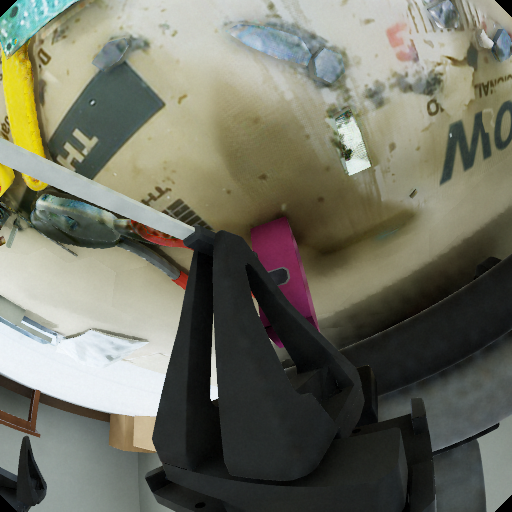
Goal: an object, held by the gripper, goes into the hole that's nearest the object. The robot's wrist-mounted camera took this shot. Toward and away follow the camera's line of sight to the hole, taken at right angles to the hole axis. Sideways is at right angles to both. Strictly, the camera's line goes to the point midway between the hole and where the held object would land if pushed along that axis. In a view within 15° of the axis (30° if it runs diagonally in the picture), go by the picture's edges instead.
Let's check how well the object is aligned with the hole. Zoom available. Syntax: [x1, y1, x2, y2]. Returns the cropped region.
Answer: [230, 220, 330, 320]
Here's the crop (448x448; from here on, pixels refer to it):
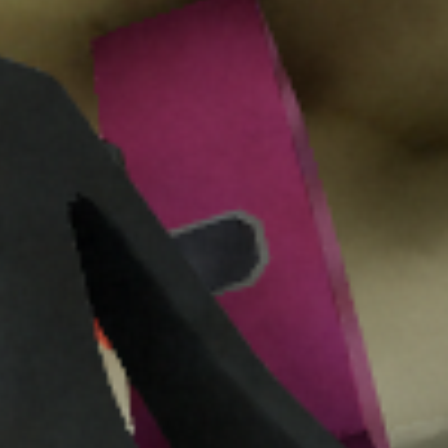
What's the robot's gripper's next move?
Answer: Tilt the object's rear end 20° to the right and 11° away from the viewer, pivoting on its leading end. Move the object 0.61 cm to the right and 0.19 cm away from the viewer. Then slide it straight in.
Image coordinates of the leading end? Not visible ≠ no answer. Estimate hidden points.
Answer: [97, 184]
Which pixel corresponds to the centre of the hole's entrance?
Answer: [206, 258]
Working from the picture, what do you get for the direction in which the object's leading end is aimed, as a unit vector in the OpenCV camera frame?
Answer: [0.57, 0.26, 0.78]
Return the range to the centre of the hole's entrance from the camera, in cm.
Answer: 12.9 cm
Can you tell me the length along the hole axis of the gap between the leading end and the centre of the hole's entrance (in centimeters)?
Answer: 2.24 cm
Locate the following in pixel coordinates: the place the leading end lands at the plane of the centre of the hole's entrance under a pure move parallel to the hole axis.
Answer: [169, 295]
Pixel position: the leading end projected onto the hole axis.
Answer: [140, 143]
